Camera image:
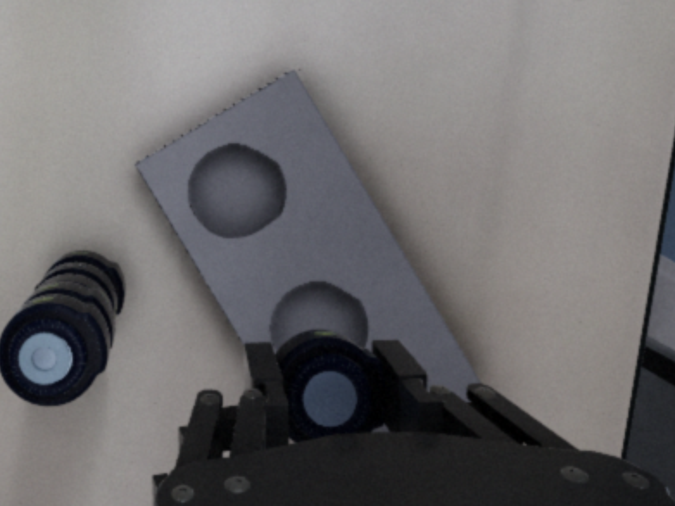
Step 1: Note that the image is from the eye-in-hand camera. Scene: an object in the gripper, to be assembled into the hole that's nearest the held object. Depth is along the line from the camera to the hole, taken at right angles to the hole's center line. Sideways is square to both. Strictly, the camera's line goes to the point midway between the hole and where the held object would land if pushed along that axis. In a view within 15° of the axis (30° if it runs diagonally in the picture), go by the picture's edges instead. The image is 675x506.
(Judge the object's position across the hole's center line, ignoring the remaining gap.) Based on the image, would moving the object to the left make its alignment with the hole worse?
Yes
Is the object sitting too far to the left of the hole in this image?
Yes
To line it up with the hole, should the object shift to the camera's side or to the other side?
the other side
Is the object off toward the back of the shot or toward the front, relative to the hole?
Toward the front
